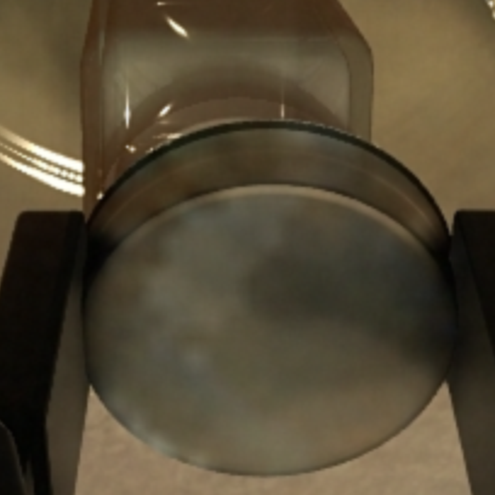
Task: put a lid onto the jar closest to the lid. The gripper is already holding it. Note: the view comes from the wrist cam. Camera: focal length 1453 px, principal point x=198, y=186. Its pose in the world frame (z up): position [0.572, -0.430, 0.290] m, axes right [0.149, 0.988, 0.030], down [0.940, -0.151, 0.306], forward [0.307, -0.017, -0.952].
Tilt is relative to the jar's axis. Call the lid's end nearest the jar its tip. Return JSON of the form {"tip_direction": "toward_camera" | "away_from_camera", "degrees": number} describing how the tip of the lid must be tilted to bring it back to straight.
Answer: {"tip_direction": "away_from_camera", "degrees": 15}

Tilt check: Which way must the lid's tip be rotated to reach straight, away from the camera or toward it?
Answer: The tip must be rotated 15° away from the camera.

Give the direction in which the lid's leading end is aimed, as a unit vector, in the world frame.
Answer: [-0.26, 0.07, -0.96]

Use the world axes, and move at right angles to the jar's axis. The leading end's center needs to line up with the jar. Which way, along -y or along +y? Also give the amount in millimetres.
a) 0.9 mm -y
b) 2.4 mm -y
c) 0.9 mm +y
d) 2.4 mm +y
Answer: b

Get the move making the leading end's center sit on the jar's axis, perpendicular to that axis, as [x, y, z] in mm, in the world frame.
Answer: [2.0, -2.4, 0.0]

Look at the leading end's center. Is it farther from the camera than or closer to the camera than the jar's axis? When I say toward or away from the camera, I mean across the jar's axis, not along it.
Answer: closer

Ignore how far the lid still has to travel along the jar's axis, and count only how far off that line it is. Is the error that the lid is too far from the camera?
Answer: No

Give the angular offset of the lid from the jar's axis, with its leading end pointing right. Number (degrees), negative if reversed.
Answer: 5

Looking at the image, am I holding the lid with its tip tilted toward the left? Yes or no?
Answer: No

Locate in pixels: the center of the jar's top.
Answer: x=236, y=237

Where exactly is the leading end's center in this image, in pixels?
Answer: x=264, y=279

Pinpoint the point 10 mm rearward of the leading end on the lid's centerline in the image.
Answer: x=267, y=333

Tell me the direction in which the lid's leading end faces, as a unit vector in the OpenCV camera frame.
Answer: [0.00, -0.55, 0.84]

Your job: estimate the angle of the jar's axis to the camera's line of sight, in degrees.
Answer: 20°

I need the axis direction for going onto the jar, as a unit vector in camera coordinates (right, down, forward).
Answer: [-0.03, -0.31, 0.95]

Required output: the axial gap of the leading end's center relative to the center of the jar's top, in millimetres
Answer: 20.7 mm

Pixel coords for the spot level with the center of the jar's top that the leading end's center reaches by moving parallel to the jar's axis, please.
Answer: x=252, y=220
